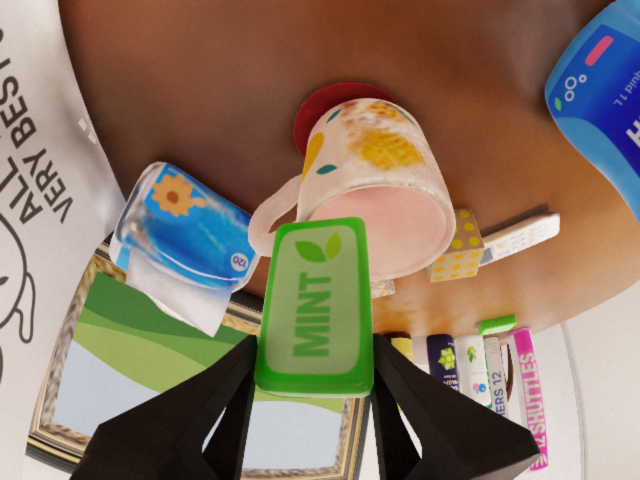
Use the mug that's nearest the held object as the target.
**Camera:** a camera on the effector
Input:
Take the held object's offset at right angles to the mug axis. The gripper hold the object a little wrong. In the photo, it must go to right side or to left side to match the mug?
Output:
Right side
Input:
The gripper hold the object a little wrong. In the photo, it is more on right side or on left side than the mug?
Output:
Left side
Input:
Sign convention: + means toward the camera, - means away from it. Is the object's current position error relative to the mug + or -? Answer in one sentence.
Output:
The error is +.
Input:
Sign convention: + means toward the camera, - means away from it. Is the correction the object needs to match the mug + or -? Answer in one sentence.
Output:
The correction is -.
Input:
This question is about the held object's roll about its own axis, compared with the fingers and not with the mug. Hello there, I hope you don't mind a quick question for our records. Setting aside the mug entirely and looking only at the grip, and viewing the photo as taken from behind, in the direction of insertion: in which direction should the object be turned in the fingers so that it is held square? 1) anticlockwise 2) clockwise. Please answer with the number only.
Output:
2
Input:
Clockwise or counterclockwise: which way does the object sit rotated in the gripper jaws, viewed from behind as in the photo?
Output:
Counterclockwise
